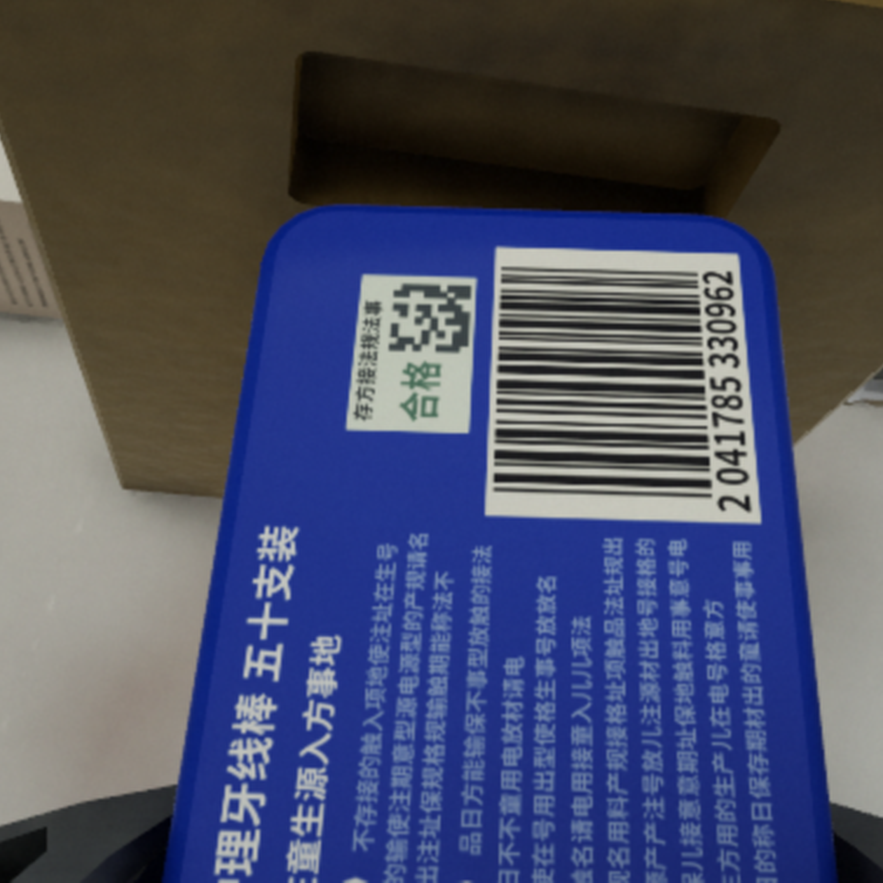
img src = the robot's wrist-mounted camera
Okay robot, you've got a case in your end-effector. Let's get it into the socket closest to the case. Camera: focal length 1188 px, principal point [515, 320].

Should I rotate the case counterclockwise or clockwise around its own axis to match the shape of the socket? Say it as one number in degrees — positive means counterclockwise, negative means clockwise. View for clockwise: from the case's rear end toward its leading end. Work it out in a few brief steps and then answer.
Across its leading end, its midline runs from [315, 269] to [720, 281]
Matched to the socket, that would run from [314, 250] to [711, 299]
So it's rolled about 10° counterclockwise
Final answer: -10
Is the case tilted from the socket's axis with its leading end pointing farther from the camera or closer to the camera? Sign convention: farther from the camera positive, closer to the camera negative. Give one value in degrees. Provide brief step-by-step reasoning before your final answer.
Leading end at [518, 275]
50 mm back along its center line: [506, 694]
If it were straight, that would be at [501, 701]
The difference has a component of 5.5 px closer to the camera
At about 1.65 px/mm, that's 5.5 / 1.65 = 3.3 mm
Its rear end leans asin(3.3 / 50) = 4° that way, so its leading end points farther from the camera
Final answer: +4
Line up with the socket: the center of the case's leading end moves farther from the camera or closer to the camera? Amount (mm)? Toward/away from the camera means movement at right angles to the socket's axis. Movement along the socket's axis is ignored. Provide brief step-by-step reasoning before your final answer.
Leading end at [518, 275], socket at [522, 164]
Gap along the axis ≈ 13.9 mm
Pushed straight in, it lands at [521, 179]
Its miss has a component of 15.5 px farther from the camera
Scale that way ≈ 4.48 px/mm
Offset = 15.5 / 4.48 = 3.5 mm
Final answer: Closer, 3.5 mm
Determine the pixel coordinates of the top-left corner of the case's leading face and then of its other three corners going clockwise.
[297, 193], [743, 206], [701, 343], [330, 332]
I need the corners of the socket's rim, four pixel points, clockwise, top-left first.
[292, 48], [790, 120], [701, 254], [288, 202]
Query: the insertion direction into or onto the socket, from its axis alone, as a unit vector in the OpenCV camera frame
[0.04, -0.89, 0.45]
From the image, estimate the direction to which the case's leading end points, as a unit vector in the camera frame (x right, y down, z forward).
[0.02, -0.86, 0.51]
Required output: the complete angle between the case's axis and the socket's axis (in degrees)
4 deg
